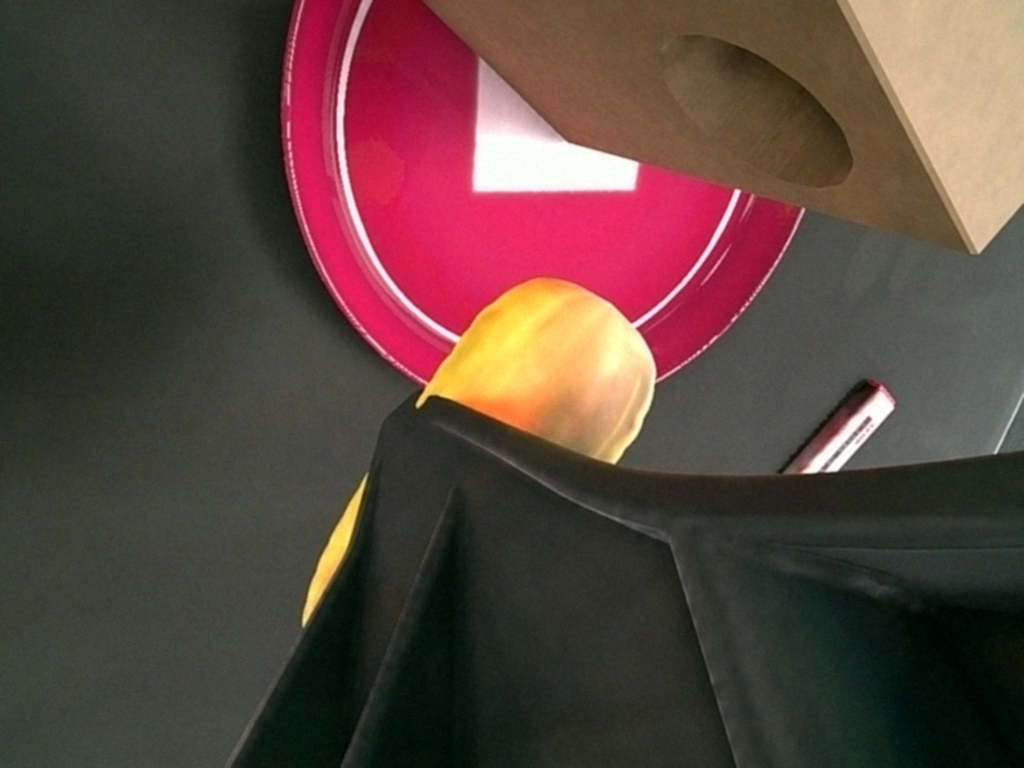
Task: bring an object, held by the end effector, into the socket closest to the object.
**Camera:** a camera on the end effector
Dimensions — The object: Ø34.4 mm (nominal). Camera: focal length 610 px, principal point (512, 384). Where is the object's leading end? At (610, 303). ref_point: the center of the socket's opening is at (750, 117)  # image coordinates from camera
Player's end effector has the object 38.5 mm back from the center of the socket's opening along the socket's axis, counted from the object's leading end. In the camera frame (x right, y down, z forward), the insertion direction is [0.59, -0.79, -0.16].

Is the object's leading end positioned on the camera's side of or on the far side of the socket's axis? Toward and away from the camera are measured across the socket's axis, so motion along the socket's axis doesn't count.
camera's side

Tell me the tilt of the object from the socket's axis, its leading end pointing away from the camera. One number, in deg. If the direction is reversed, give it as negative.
-0.1

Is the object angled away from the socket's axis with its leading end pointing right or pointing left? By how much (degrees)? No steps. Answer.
0.1° right

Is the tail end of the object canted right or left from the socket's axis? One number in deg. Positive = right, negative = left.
-0.1

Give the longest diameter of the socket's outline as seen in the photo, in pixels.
226

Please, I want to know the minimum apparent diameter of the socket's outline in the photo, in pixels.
96

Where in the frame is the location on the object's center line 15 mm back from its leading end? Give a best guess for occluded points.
(556, 373)

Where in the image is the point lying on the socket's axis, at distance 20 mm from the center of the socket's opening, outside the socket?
(674, 216)

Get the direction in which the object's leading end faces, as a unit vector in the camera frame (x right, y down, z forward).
[0.60, -0.79, -0.16]

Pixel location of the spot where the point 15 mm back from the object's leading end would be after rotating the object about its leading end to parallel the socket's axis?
(556, 373)

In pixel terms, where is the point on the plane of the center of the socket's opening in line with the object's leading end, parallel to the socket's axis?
(760, 106)
